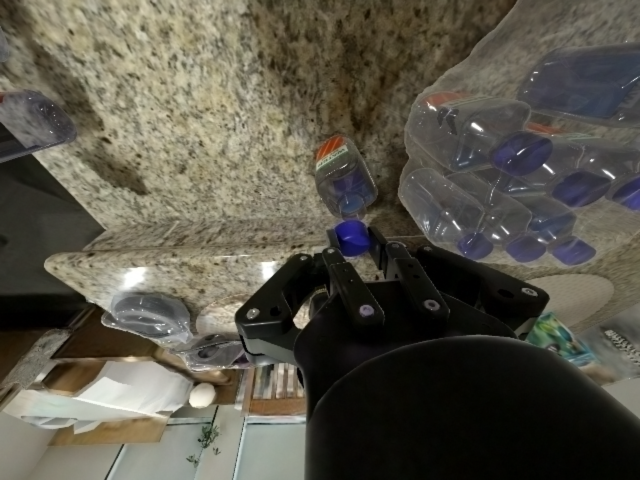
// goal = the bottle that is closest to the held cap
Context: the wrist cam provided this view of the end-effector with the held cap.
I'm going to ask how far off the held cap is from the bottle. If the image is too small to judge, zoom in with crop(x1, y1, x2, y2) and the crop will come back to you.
crop(300, 180, 400, 280)
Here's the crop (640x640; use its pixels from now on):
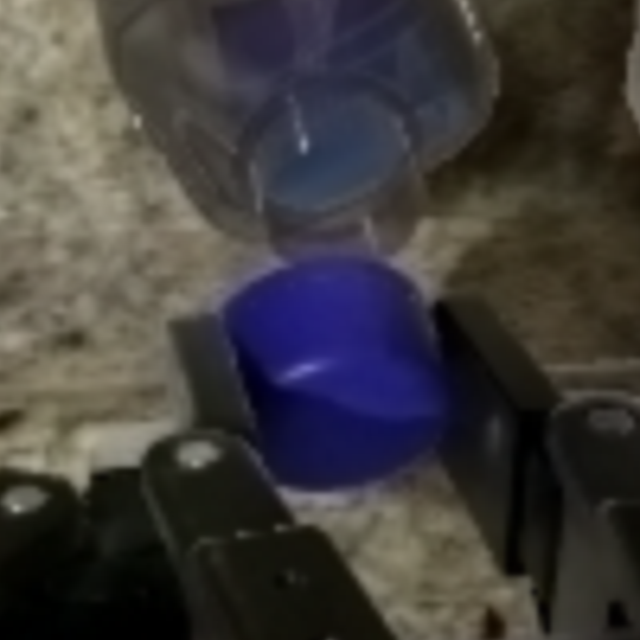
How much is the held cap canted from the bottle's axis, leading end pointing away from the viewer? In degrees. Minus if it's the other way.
-10
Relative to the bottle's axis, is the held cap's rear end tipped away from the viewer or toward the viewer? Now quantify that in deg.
10° away
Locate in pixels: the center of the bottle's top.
(343, 209)
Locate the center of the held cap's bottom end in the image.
(317, 333)
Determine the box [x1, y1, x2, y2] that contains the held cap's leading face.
[208, 254, 428, 402]
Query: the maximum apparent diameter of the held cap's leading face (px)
224
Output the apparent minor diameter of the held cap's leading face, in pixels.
142
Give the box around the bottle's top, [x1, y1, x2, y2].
[261, 137, 426, 276]
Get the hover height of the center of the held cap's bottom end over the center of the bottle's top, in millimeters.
26.7
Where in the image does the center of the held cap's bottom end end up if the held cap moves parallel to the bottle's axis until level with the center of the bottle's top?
(292, 225)
